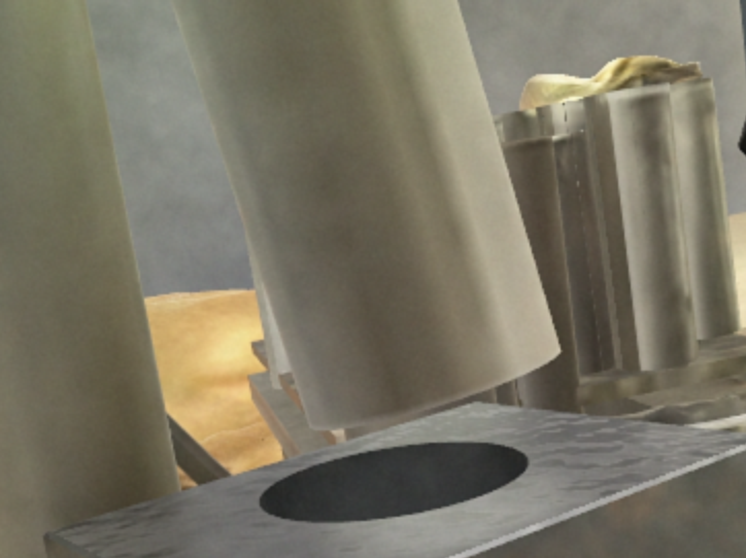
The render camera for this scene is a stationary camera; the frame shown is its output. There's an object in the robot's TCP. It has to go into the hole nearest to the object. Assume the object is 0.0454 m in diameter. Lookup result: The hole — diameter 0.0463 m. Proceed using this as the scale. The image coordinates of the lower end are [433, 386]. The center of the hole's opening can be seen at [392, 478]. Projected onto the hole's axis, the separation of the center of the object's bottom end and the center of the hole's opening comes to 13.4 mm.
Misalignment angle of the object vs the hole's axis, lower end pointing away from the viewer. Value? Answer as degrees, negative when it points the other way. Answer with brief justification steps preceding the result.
If it were straight, the object would be seen about 79° from end-on
It's seen about 82° from end-on
Its back end leans 82 - 79 = 3° away from the viewer, so its lower end points toward the viewer
So: -3
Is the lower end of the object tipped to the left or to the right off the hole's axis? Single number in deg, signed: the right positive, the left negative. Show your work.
Lower end at [433, 386]
50 mm back along its center line: [346, 107]
If it were straight, that would be at [389, 95]
The difference has a component of 43.8 px to the left
At about 5.96 px/mm, that's 43.8 / 5.96 = 7.3 mm
Its back end leans asin(7.3 / 50) = 8° that way, so its lower end points to the right
So: 8
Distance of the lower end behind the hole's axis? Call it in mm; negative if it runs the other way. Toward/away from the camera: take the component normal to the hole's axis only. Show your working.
Lower end at [433, 386], hole at [392, 478]
Gap along the axis ≈ 13.4 mm
Pushed straight in, it lands at [445, 460]
Its miss has a component of 9.8 px away from the viewer
Scale that way ≈ 1.43 px/mm
Offset = 9.8 / 1.43 = 6.9 mm
So: 6.9
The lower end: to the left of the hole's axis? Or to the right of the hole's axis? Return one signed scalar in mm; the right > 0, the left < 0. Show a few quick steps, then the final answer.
Lower end at [433, 386], hole at [392, 478]
Gap along the axis ≈ 13.4 mm
Pushed straight in, it lands at [445, 460]
Its miss has a component of 54.3 px to the right
Scale that way ≈ 5.76 px/mm
Offset = 54.3 / 5.76 = 9.4 mm
So: 9.4
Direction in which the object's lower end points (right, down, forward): [0.30, 0.95, 0.12]
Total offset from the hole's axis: 11.6 mm
